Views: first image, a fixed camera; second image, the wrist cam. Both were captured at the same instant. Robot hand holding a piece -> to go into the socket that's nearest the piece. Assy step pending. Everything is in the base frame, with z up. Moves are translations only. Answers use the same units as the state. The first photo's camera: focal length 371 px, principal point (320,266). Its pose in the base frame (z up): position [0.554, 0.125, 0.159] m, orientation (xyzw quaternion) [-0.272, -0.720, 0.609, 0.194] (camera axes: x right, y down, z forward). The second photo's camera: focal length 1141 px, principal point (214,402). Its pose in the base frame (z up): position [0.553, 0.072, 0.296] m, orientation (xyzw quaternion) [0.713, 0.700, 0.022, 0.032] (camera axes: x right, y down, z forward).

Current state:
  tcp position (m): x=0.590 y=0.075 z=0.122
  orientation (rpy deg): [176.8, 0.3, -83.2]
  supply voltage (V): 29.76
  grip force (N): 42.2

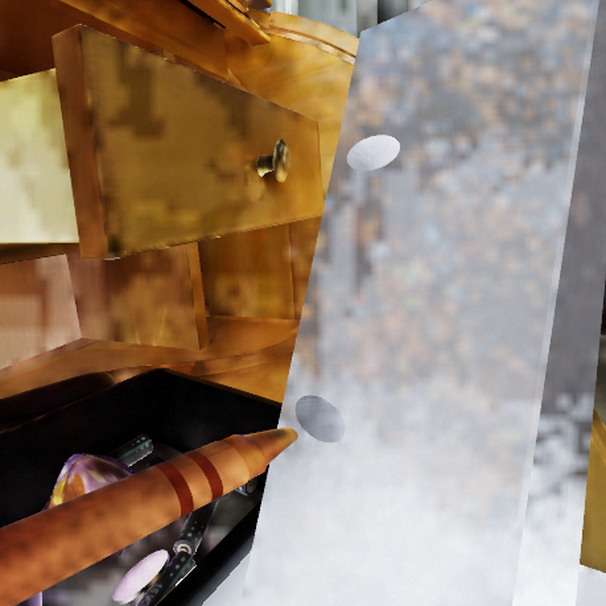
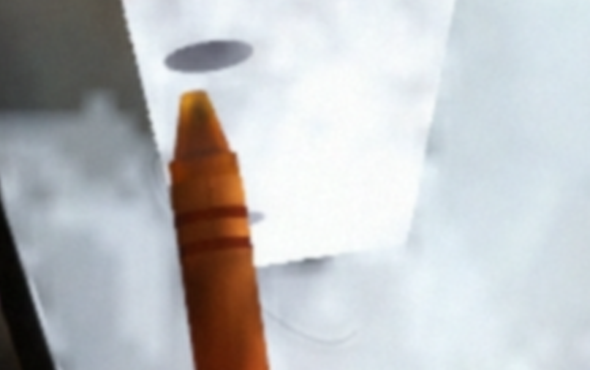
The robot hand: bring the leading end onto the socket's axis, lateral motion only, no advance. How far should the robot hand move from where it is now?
x=-0.002 y=0.003 z=0.004
